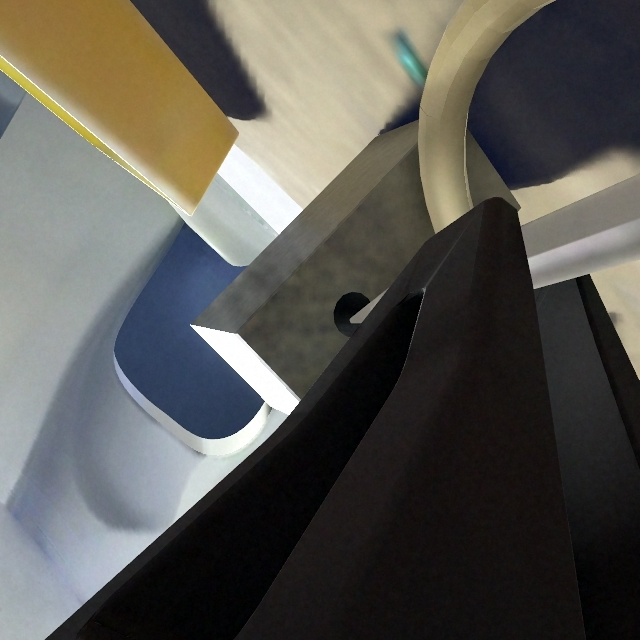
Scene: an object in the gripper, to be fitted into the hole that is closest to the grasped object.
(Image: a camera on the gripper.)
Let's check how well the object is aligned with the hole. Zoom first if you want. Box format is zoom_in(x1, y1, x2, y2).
zoom_in(290, 280, 390, 380)
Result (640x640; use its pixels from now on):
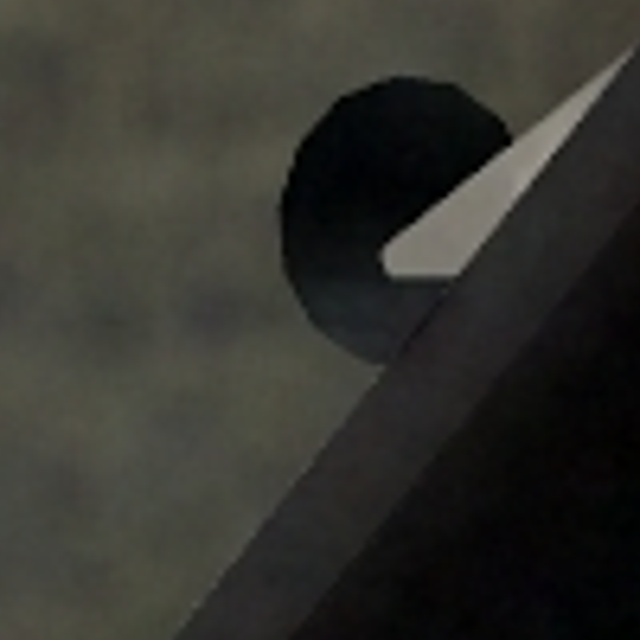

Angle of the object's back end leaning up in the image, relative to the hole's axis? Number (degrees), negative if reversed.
12.2

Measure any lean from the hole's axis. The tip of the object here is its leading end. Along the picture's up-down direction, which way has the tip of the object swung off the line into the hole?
Downward

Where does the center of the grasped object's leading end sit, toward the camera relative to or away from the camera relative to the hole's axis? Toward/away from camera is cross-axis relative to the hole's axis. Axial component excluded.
toward

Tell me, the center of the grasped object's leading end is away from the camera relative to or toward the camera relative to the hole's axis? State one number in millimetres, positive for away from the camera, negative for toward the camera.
-1.9
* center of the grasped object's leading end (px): (397, 259)
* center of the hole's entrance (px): (409, 222)
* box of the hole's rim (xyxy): [279, 77, 534, 368]
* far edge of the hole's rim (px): (536, 234)
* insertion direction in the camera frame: [-0.44, -0.05, 0.90]
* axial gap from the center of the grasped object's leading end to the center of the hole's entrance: 2.9 mm
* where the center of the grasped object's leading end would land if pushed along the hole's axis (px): (350, 254)
